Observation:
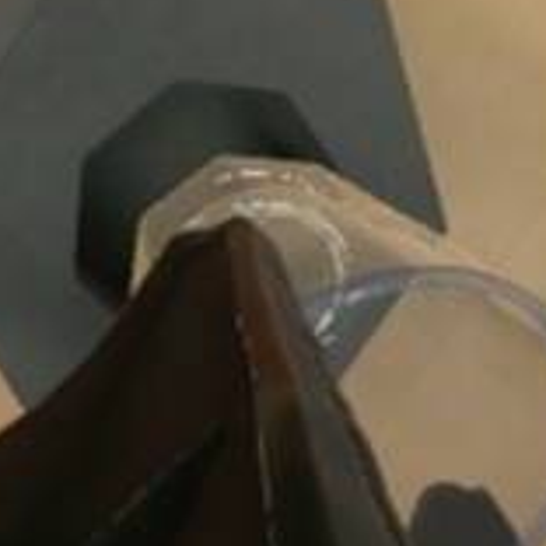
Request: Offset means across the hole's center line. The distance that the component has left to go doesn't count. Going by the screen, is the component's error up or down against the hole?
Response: The error is down on the screen.

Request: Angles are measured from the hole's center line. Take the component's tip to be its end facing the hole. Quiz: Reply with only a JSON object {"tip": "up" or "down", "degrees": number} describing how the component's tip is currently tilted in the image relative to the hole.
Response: {"tip": "up", "degrees": 4}

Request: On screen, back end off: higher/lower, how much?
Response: Lower, 4°

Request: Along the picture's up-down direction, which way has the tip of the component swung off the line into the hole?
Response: Upward

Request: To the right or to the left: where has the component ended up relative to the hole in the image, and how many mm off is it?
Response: To the right, 4.0 mm

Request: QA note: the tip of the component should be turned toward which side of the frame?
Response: Left

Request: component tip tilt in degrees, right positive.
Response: 7
